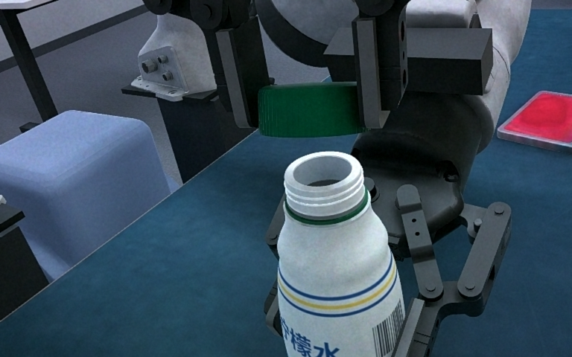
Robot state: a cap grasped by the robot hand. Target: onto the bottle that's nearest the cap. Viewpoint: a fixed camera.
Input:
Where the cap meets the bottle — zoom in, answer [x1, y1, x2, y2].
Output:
[170, 67, 460, 357]
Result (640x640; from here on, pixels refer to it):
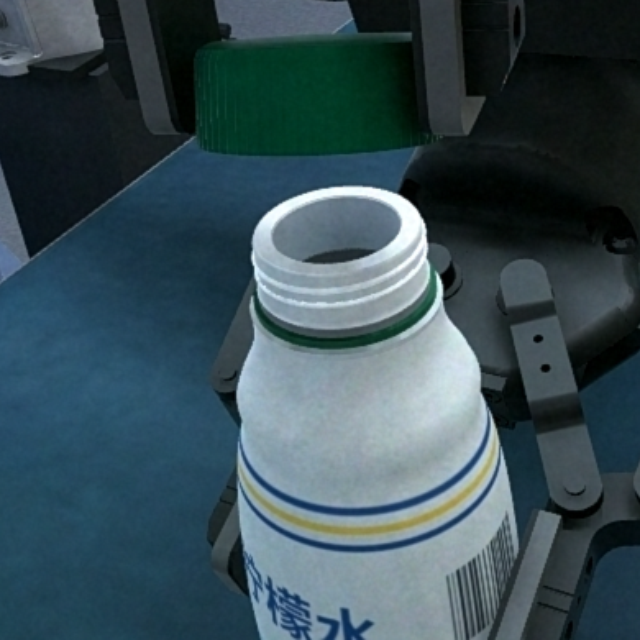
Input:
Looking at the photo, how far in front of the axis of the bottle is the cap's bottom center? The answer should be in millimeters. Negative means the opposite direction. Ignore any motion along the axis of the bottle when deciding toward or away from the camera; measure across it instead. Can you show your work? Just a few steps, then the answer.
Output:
Bottom at (319, 140), bottle at (335, 227)
Gap along the axis ≈ 29.4 mm
Pushed straight on, it lands at (339, 282)
Its miss has a component of 54.6 px toward the viewer
Scale that way ≈ 2.76 px/mm
Offset = 54.6 / 2.76 = 19.8 mm
So: +19.8
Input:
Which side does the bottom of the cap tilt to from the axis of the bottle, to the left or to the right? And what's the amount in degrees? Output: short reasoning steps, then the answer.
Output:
Bottom at (319, 140)
10 mm back along its center line: (317, 81)
If it were straight, that would be at (312, 87)
The difference has a component of 6.1 px to the right
At about 5.96 px/mm, that's 6.1 / 5.96 = 1.0 mm
Its back end leans asin(1.0 / 10) = 6° that way, so its bottom points to the left
So: 6 degrees left
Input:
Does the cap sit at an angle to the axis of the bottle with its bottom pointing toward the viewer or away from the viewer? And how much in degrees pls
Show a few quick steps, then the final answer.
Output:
If it were straight, the cap would be seen about 64° from end-on
It's seen about 84° from end-on
Its back end leans 84 - 64 = 20° away from the viewer, so its bottom points toward the viewer
So: 20 degrees toward
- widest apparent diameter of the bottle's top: 171 px
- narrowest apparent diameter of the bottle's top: 87 px
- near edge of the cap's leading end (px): (326, 155)
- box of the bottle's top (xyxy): [252, 185, 421, 275]
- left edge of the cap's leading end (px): (197, 145)
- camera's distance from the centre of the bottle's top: 22.5 cm
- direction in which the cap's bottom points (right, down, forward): [0.05, 0.98, 0.20]
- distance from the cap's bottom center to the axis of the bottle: 19.8 mm
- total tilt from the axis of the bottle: 21 degrees
